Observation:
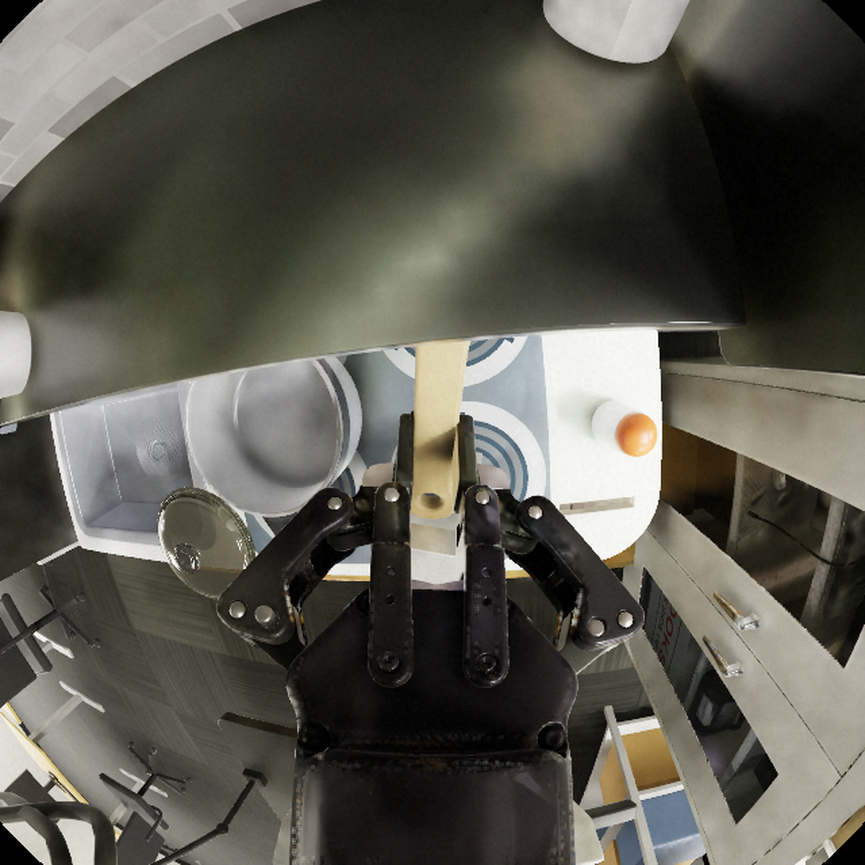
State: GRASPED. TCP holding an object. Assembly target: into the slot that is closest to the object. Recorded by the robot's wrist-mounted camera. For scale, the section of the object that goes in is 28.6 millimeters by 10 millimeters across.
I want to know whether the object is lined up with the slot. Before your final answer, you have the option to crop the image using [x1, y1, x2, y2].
[280, 320, 550, 590]
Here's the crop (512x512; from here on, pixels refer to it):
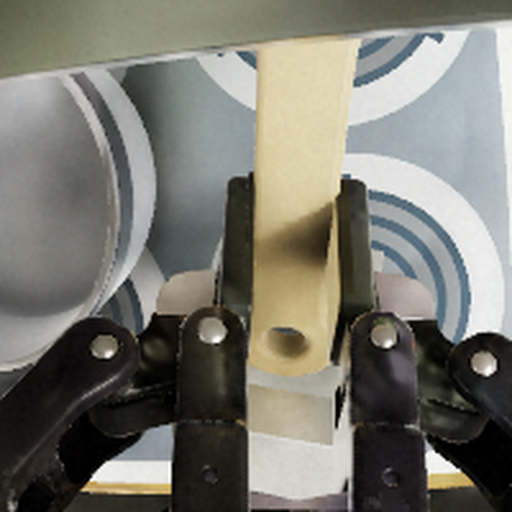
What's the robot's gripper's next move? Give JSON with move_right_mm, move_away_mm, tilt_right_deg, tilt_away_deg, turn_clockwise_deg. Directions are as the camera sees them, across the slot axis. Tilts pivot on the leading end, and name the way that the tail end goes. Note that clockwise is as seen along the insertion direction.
{"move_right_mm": -0.2, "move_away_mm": -0.7, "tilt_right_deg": 1, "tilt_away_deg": 0, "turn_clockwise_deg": 4}
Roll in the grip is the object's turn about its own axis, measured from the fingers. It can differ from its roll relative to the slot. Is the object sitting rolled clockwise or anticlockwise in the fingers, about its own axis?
Clockwise
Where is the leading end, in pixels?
(283, 365)
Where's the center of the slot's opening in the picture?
(282, 368)
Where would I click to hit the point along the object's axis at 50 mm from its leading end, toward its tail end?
(293, 226)
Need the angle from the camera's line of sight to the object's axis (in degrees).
40°
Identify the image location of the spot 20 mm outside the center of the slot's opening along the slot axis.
(287, 319)
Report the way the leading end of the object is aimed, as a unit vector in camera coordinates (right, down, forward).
[-0.05, 0.78, 0.63]
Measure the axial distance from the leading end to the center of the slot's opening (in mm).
0 mm
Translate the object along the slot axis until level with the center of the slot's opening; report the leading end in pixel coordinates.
(283, 366)
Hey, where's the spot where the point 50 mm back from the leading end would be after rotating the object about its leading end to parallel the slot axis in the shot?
(298, 227)
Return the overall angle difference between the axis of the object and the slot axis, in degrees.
1°
